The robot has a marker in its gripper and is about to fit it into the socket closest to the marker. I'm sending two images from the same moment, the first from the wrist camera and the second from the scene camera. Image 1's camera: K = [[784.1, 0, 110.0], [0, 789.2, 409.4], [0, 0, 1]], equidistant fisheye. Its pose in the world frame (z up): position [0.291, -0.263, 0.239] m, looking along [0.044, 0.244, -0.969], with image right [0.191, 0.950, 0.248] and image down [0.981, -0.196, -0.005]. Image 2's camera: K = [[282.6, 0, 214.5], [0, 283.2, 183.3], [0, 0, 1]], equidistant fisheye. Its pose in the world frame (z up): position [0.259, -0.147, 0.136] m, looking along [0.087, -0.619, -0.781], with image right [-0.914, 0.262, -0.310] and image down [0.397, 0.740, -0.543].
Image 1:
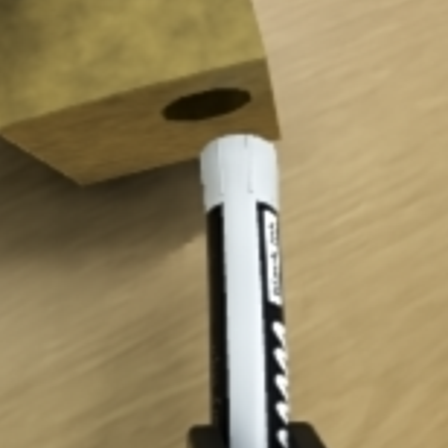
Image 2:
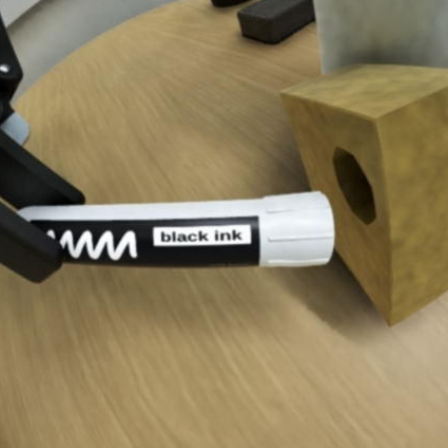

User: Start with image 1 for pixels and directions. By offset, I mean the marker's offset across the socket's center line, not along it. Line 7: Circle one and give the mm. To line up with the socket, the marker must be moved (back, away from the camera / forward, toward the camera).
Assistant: Forward, toward the camera, 4.6 mm
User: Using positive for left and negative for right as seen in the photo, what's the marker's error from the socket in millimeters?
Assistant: -5.1 mm
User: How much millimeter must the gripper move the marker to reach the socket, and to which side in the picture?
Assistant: 5.1 mm to the left
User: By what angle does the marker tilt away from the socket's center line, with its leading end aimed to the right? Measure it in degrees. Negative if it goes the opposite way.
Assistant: 8
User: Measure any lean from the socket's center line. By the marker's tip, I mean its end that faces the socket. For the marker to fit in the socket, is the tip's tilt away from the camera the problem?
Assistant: Yes
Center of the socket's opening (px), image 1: [206, 105]
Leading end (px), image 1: [238, 155]
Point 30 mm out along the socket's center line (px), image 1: [232, 220]
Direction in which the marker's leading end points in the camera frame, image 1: [0.02, -0.97, 0.25]
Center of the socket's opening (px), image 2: [353, 186]
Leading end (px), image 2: [323, 228]
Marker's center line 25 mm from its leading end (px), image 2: [229, 233]
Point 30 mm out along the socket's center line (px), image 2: [255, 230]
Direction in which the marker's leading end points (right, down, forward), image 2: [1.00, -0.04, -0.07]
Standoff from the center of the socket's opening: 13.1 mm
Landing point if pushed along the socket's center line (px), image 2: [364, 208]
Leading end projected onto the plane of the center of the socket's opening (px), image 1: [227, 106]
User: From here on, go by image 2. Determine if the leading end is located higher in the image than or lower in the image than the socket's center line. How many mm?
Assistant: 6.8 mm lower
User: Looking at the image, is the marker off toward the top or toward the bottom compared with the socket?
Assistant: It's off toward the bottom of the image.
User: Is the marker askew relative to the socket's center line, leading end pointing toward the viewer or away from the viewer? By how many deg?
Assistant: 6° away
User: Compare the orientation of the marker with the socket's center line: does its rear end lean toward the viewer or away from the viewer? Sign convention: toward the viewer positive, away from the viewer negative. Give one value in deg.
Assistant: 6
